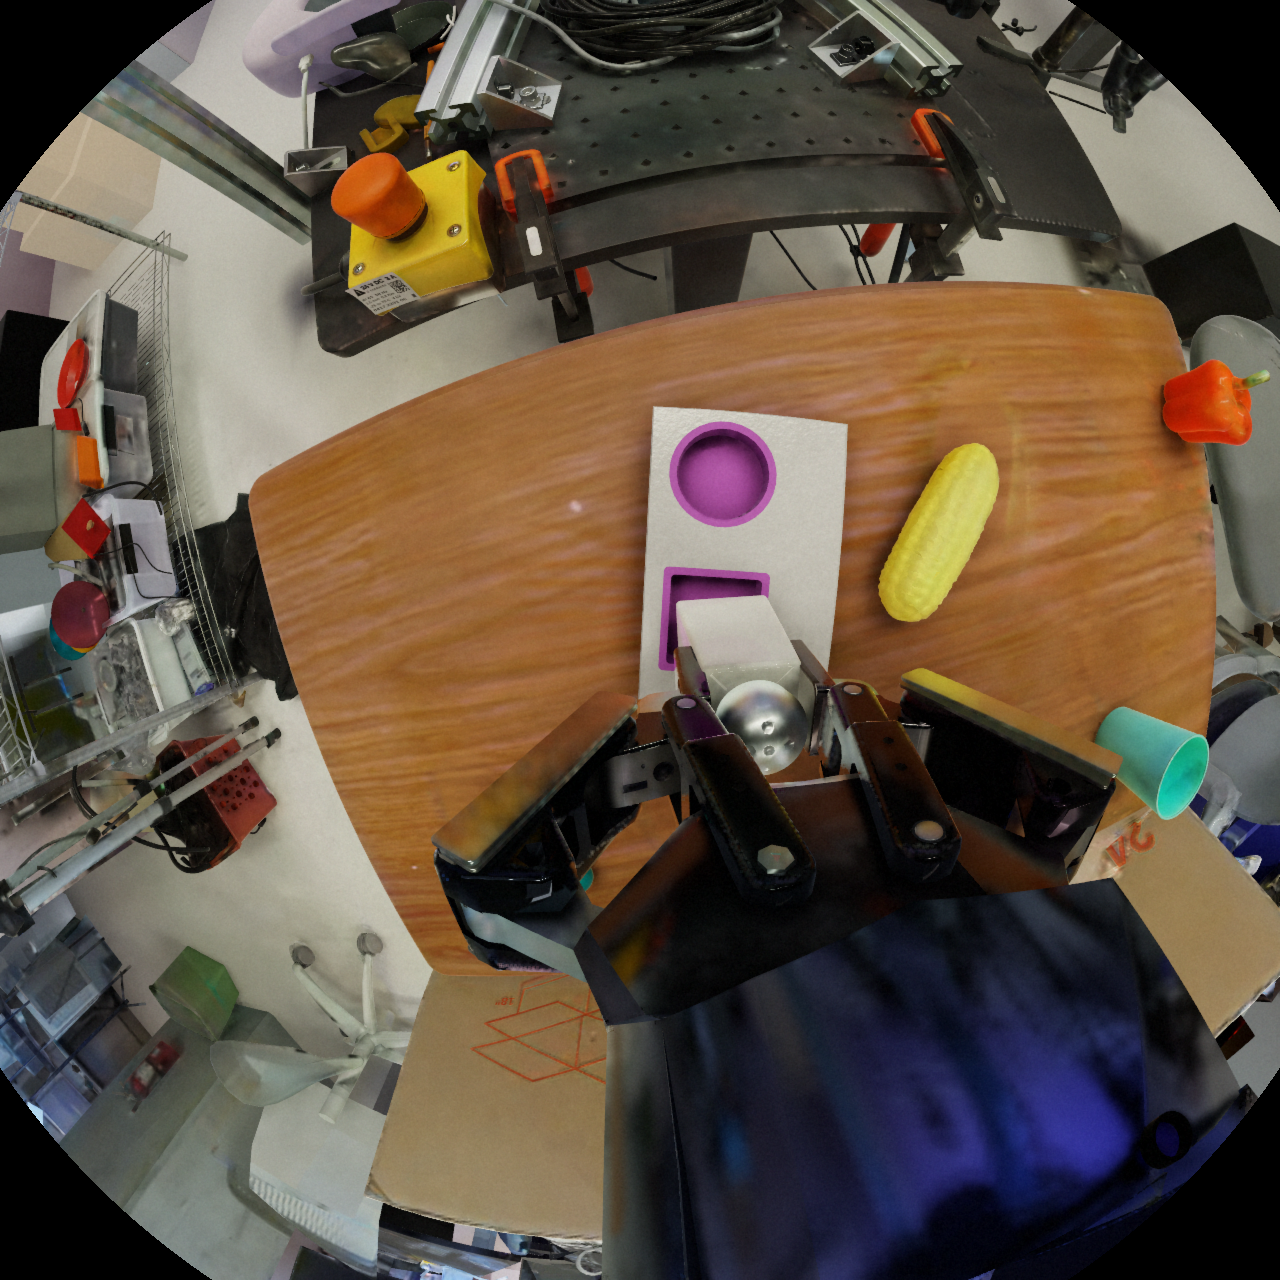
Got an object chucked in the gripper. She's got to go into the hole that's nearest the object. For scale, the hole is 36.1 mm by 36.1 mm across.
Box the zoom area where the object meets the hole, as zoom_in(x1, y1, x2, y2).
zoom_in(540, 520, 810, 790)
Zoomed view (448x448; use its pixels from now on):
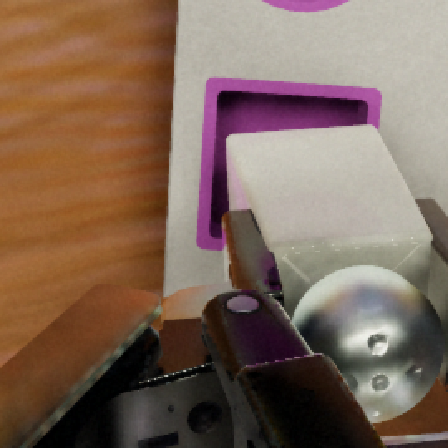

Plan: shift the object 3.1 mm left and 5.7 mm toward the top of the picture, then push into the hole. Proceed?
Not yet. Tilt the object's back end 5° left and 9° toward the top of the picture, pivoting on its leading end. Roll it 7° clockwise, as seen from its back end. Then make that move, and slide it straight in.

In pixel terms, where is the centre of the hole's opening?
(288,169)

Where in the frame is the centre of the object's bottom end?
(302,199)

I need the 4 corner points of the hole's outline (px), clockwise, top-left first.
(217,89), (369,100), (355,247), (208,237)

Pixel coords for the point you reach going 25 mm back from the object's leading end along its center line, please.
(321,243)

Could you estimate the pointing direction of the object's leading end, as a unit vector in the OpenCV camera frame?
[-0.01, -0.36, 0.93]

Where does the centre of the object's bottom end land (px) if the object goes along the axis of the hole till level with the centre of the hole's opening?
(300,193)
